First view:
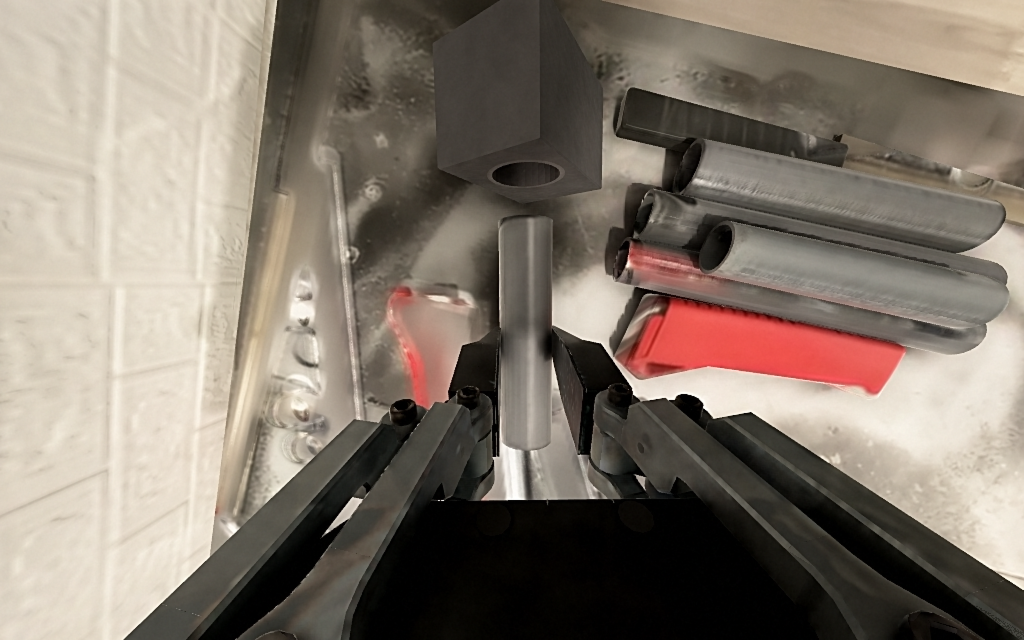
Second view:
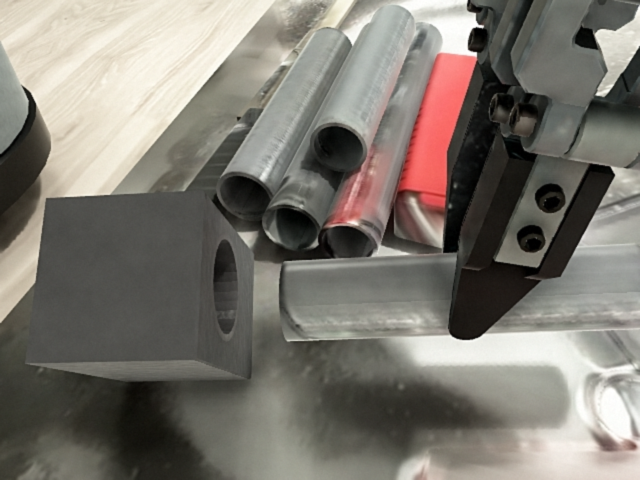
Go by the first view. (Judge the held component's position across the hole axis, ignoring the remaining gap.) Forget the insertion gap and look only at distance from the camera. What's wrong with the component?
Too far from the camera.
